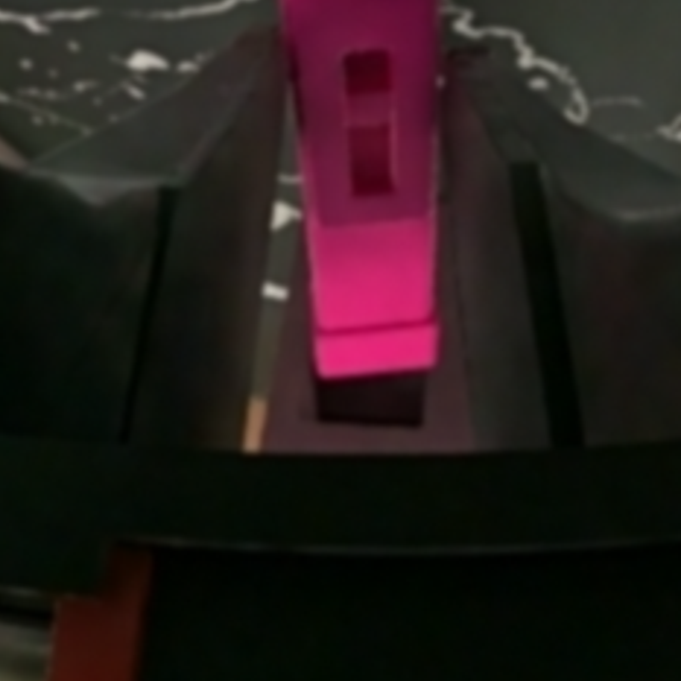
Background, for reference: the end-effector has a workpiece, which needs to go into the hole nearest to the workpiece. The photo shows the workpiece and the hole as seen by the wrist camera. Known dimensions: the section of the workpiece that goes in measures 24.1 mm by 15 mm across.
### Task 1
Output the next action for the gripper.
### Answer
Turn the workpiece 11.1 degrees clockwise, as seen from its tail end. Shift the workpiece 2.8 mm left. Then slide it straight in.
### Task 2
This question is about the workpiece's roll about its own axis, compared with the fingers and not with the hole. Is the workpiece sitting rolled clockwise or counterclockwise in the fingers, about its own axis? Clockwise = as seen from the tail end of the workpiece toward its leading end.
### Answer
counterclockwise
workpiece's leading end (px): [374, 343]
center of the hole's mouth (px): [363, 388]
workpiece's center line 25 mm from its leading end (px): [372, 275]
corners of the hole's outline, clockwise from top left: [307, 349], [428, 356], [423, 429], [296, 420]
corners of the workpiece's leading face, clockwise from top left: [314, 319], [426, 308], [436, 367], [319, 379]
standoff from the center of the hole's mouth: 19.4 mm
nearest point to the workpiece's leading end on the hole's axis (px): [361, 344]
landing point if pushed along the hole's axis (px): [376, 387]
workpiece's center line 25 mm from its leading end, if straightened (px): [371, 275]
